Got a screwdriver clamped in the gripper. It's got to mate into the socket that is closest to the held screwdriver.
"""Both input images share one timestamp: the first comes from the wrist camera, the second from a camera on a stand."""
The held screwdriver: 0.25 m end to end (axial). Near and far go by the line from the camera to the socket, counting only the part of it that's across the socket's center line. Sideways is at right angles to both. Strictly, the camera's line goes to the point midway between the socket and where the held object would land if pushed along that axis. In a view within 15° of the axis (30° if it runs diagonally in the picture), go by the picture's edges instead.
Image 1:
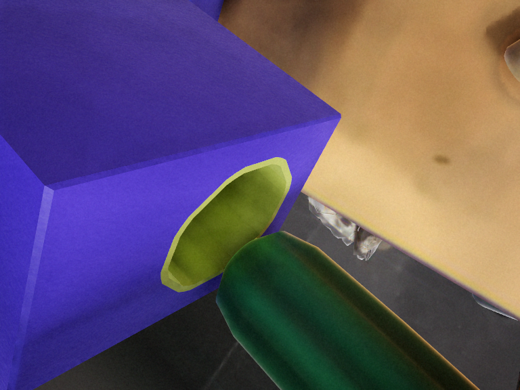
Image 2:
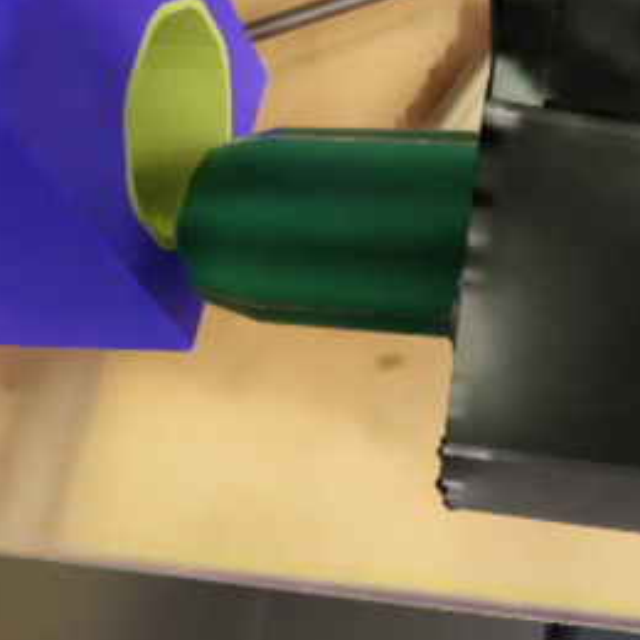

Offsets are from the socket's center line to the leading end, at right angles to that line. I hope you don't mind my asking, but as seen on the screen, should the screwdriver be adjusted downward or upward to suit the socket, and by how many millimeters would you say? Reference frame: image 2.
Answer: Upward, 11.6 mm

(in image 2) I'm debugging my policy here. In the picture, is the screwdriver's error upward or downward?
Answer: Downward

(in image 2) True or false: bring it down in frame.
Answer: False
